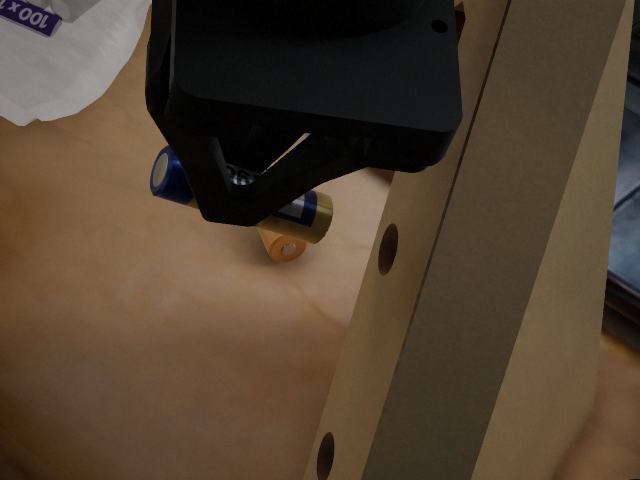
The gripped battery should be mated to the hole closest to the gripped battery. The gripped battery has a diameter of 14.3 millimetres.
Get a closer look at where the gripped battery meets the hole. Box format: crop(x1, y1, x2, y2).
crop(240, 150, 420, 330)
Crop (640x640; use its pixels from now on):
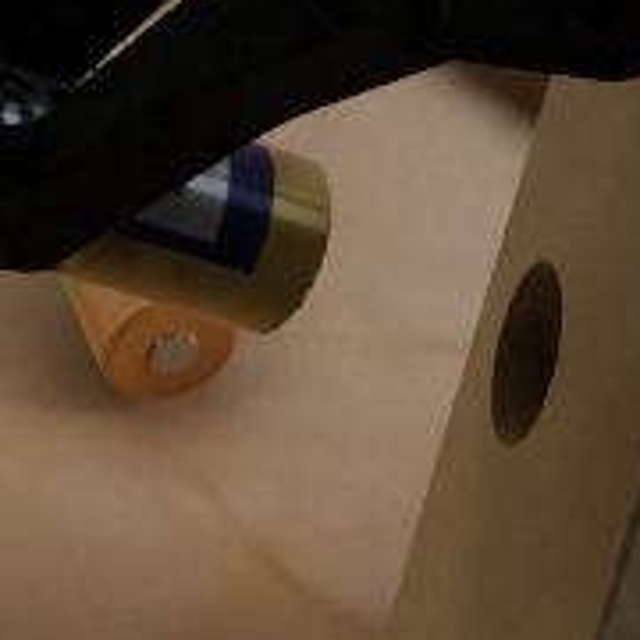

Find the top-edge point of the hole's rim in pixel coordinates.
(545, 260)

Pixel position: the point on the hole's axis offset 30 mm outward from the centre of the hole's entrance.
(169, 281)

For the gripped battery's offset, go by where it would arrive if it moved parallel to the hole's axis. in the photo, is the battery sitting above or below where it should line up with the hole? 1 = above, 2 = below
1

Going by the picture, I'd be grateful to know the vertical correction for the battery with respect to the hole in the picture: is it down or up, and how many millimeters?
Down, 4.4 mm

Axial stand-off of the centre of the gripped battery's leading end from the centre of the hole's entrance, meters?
0.0199 m

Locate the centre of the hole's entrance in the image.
(526, 353)

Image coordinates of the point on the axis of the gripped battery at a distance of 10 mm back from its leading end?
(186, 215)

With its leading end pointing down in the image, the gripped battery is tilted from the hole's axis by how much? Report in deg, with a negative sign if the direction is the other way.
5

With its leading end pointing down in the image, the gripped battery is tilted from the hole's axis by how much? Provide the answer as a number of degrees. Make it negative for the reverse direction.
5

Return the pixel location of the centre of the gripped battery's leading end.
(298, 250)

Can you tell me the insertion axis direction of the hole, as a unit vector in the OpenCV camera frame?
[0.94, 0.19, 0.29]

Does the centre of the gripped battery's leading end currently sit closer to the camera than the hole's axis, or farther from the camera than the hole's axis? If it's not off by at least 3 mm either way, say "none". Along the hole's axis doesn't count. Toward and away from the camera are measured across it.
none

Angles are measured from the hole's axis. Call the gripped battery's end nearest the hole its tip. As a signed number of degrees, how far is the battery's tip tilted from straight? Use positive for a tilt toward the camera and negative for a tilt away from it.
-7°

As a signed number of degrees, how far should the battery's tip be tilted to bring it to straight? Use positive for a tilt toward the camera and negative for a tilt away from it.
+7°

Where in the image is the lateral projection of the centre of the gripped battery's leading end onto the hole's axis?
(290, 305)

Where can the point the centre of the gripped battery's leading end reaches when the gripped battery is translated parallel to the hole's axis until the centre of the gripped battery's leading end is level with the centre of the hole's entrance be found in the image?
(533, 298)

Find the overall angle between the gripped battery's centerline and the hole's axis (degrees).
9
